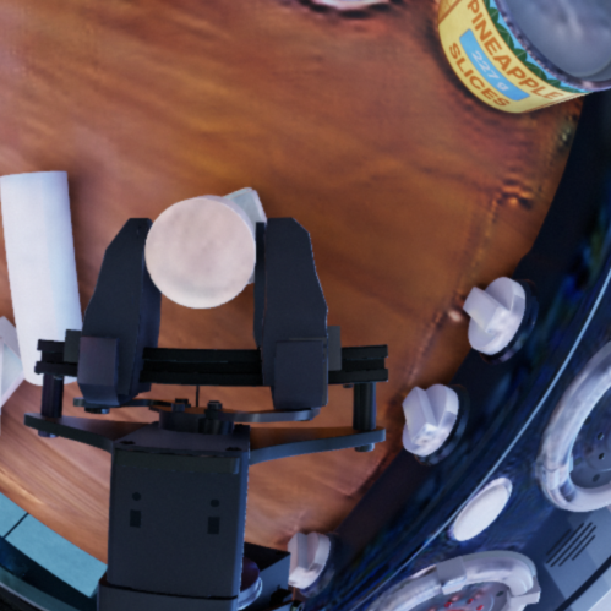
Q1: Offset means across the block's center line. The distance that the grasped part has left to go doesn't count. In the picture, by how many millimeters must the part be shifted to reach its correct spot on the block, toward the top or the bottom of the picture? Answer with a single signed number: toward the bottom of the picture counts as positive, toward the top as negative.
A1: +3 mm

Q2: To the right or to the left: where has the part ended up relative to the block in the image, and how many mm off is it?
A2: To the left, 4 mm

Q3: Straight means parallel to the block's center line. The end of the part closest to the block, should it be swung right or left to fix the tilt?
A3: It should be swung right.

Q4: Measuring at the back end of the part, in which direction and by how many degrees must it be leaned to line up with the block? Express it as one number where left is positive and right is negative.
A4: +5.8°
